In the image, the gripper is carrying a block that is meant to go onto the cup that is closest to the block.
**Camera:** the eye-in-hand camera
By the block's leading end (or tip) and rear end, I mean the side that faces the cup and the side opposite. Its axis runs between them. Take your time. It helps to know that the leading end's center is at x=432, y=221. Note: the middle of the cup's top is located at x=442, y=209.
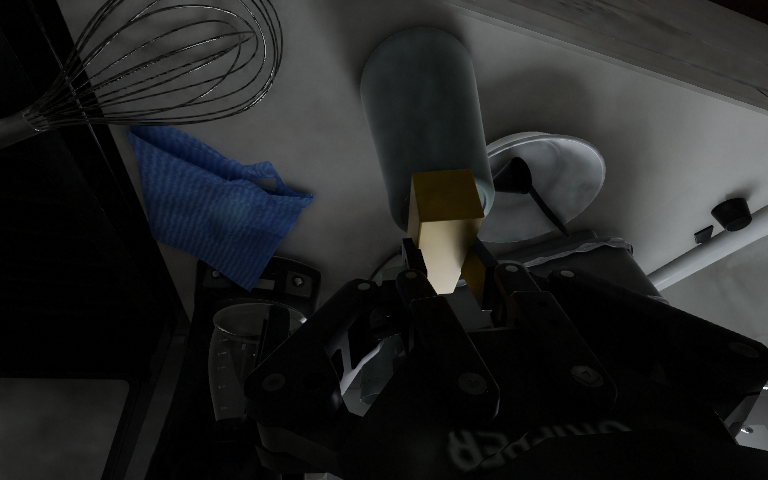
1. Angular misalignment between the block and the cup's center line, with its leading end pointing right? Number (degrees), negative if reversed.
0
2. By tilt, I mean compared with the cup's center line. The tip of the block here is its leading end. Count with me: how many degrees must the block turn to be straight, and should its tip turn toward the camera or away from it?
6 degrees, away from the camera.
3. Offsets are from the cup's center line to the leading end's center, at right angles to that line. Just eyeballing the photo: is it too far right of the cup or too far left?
It's too far left.
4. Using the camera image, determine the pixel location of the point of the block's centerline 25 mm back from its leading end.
x=439, y=261
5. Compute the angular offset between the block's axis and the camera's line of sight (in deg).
57°
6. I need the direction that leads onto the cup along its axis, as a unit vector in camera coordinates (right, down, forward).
[-0.05, -0.80, 0.60]
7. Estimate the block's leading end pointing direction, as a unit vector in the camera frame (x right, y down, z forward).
[-0.08, -0.85, 0.52]
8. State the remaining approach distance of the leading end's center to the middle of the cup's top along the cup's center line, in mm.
6.8 mm
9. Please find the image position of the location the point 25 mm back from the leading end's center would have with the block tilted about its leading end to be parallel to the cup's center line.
x=438, y=259
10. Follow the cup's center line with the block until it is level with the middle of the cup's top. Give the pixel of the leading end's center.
x=430, y=212
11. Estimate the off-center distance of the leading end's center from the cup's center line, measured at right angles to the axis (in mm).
7.0 mm
